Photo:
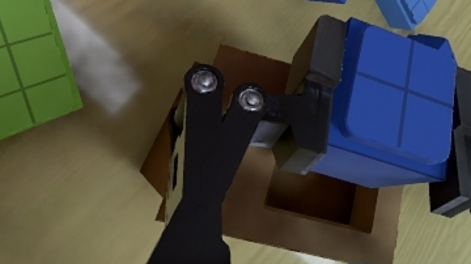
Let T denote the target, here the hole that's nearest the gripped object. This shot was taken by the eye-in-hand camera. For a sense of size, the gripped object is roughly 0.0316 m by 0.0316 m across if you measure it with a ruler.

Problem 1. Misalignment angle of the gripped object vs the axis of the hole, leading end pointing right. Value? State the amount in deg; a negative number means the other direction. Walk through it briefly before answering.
Leading end at (336, 121)
30 mm back along its center line: (380, 102)
If it were straight, that would be at (364, 108)
The difference has a component of 16.5 px right
At about 3.76 px/mm, that's 16.5 / 3.76 = 4.4 mm
Its rear end leans asin(4.4 / 30) = 8° that way, so its leading end points left
Answer: -8
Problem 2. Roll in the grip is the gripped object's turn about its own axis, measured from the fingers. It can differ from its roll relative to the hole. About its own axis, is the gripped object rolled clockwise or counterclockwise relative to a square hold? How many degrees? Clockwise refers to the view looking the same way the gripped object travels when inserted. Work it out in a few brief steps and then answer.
Across its leading end, its midline runs from (325, 174) to (346, 74)
Square in the fingers, that would run from (325, 174) to (346, 74)
So it's rolled about 0°
Answer: 0°
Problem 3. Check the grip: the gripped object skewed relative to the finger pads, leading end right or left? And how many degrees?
0°
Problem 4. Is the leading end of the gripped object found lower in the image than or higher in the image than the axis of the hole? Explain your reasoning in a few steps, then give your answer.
Leading end at (336, 121), hole at (330, 161)
Gap along the axis ≈ 4.4 mm
Pushed straight in, it lands at (333, 123)
Its miss has a component of 38.6 px up in the image
Scale that way ≈ 3.34 px/mm
Offset = 38.6 / 3.34 = 11.6 mm
Answer: higher
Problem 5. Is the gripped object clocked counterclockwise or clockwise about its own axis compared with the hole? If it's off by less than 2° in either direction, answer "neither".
neither
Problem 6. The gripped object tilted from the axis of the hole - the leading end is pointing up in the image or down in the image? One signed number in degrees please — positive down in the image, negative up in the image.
3
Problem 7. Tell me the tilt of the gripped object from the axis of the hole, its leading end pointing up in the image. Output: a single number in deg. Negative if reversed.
-3
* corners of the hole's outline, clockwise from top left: (293, 94), (389, 121), (371, 234), (262, 208)
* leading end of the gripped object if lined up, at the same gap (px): (334, 161)
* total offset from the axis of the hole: 11.6 mm
